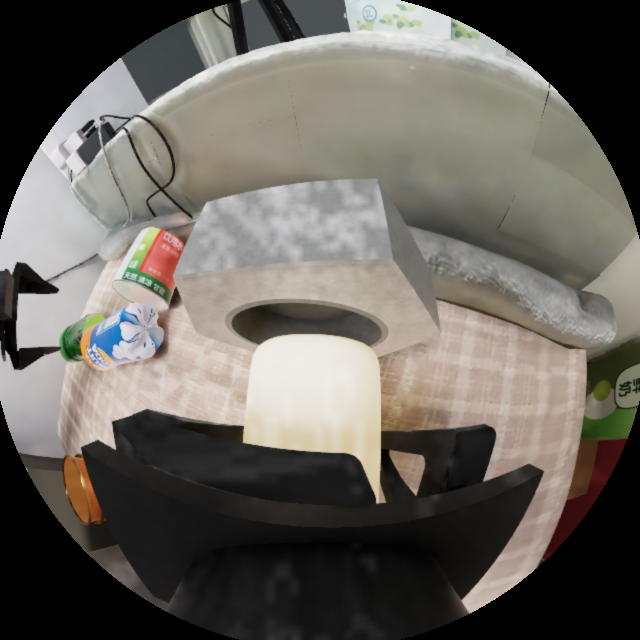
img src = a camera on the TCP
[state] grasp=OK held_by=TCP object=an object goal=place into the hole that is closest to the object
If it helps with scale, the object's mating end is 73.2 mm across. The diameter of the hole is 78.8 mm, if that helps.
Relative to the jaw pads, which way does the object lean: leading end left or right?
Left
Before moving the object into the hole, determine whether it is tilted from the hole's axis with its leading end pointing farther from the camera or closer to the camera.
Farther
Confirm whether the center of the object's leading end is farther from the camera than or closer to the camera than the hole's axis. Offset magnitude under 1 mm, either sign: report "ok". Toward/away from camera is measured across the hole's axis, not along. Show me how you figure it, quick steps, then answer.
Leading end at (316, 351), hole at (305, 336)
Gap along the axis ≈ 4.3 mm
Pushed straight in, it lands at (316, 344)
Its miss has a component of 7.8 px farther from the camera
Scale that way ≈ 0.51 px/mm
Offset = 7.8 / 0.51 = 15.3 mm
Final answer: Farther
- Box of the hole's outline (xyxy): [231, 302, 381, 353]
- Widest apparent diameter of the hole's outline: 151 px
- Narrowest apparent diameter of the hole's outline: 50 px
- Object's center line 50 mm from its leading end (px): (312, 438)
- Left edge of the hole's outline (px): (234, 330)
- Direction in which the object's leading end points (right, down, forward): [0.04, -0.91, 0.41]
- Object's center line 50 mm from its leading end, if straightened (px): (311, 437)
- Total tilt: 2 degrees
